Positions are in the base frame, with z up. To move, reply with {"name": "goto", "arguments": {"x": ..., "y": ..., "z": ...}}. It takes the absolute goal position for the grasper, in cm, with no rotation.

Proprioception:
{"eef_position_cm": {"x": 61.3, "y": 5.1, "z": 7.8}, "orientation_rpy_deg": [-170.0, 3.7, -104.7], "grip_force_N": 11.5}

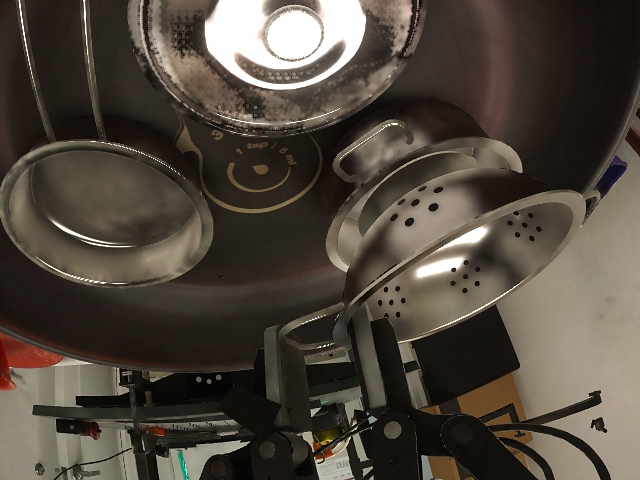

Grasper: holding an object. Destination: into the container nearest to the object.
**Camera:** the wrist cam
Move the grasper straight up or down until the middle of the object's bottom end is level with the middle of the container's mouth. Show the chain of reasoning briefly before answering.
Now at {"x": 61.3, "y": 5.1, "z": 7.8}
Move by {"x": 0.0, "y": 0.0, "z": -0.1}
x: 61.3 + 0.0 = 61.3
y: 5.1 + 0.0 = 5.1
z: 7.8 - 0.1 = 7.7
Final answer: {"name": "goto", "arguments": {"x": 61.3, "y": 5.1, "z": 7.7}}
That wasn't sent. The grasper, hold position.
{"name": "goto", "arguments": {"x": 61.3, "y": 5.1, "z": 7.8}}
